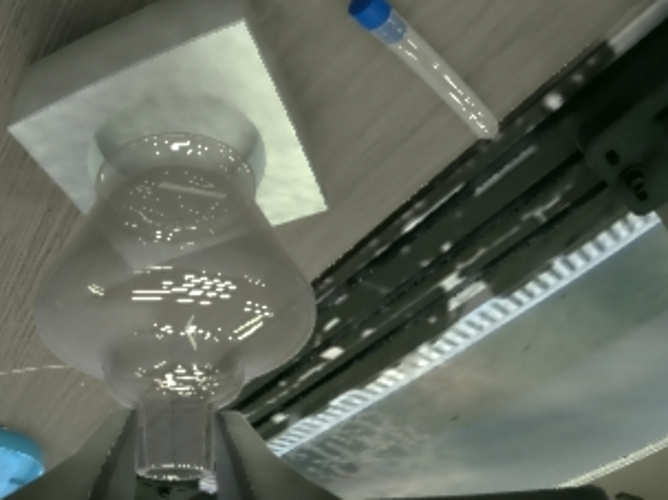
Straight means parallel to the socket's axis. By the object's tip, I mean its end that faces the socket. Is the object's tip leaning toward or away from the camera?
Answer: It's leaning toward the camera.
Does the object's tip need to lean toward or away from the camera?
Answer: It needs to lean away from the camera.
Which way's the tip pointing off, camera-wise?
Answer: Toward the camera.
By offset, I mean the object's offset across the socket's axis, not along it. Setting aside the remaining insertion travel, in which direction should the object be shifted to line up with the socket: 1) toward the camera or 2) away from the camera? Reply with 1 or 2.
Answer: 2
